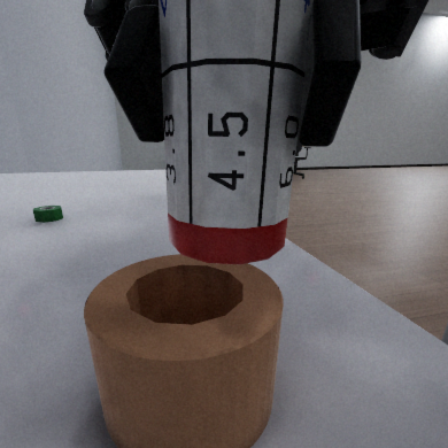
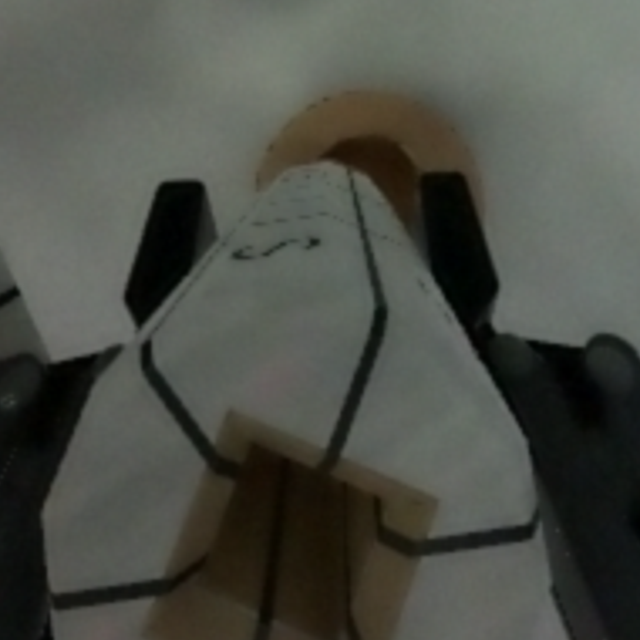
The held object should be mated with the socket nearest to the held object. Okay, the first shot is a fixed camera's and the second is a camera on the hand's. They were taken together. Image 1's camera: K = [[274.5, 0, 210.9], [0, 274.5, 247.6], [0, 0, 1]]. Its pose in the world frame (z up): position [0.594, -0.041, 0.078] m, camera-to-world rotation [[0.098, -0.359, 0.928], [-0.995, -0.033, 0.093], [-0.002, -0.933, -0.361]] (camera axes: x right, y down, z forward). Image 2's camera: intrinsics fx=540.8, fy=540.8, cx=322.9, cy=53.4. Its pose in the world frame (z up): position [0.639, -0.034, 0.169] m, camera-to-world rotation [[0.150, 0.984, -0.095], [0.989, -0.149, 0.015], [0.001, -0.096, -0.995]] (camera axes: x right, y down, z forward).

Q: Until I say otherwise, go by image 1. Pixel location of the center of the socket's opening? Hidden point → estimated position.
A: (186, 288)

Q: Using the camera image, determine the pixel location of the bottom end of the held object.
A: (226, 243)

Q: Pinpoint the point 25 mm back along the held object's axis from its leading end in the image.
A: (229, 146)

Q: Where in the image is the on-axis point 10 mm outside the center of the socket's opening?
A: (184, 257)

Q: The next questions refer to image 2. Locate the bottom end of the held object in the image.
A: (321, 230)

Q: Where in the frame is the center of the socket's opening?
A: (368, 206)

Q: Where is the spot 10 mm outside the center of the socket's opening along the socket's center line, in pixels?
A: (372, 214)

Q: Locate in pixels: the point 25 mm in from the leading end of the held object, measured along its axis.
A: (318, 265)

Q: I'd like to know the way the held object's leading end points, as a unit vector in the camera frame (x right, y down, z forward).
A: [0.02, 0.09, 1.00]

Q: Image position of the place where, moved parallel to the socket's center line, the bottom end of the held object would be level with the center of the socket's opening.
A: (321, 216)

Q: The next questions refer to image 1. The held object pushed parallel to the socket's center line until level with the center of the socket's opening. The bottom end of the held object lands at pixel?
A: (225, 289)

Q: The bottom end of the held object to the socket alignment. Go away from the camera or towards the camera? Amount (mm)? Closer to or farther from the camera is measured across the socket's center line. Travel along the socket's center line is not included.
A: 0.7 mm away

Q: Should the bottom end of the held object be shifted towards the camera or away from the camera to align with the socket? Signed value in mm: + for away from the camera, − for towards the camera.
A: 0.7

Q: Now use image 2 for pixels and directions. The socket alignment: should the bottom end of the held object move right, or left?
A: right

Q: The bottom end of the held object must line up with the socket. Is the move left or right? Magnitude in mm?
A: 11.3 mm right
